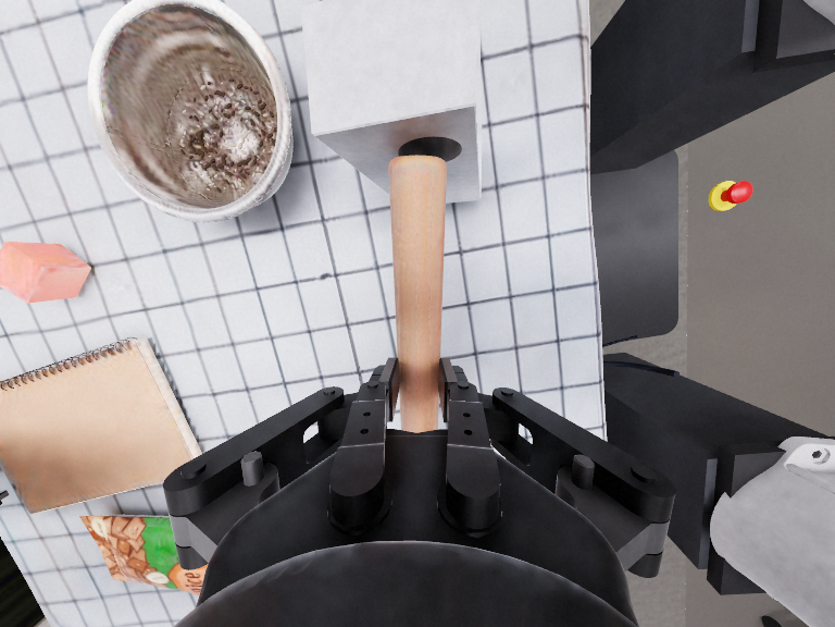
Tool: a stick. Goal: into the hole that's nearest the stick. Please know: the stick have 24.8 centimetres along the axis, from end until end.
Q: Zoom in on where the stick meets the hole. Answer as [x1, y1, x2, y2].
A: [260, 60, 550, 350]
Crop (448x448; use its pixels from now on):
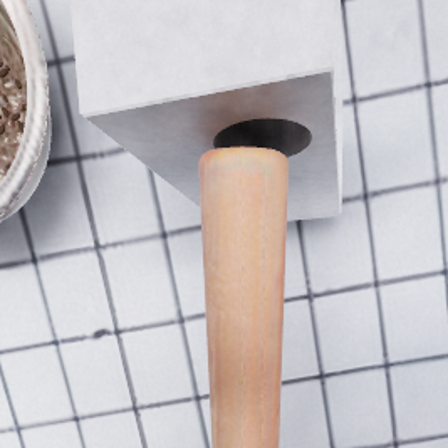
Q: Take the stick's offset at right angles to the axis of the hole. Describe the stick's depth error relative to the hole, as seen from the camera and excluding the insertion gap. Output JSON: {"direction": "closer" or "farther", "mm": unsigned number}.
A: {"direction": "closer", "mm": 5.0}
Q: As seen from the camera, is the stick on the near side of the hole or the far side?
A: near
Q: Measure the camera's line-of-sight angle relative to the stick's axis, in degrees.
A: 81°
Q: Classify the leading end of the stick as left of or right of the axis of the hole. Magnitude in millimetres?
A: Left, 5.9 mm
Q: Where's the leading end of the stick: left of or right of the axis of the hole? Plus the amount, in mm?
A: Left, 5.9 mm
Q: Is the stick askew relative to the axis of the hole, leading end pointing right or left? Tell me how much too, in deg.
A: Right, 1°
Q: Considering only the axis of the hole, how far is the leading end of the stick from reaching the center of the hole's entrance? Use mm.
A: 4.5 mm
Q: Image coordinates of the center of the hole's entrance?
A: (262, 142)
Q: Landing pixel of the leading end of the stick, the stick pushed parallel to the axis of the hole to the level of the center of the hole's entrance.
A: (242, 135)
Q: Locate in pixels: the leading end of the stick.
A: (242, 152)
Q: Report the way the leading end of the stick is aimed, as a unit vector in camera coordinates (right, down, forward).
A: [-0.01, -0.92, -0.39]
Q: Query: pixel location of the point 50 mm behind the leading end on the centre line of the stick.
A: (244, 318)
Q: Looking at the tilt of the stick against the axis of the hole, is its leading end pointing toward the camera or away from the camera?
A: Toward
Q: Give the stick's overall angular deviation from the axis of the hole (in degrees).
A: 13°
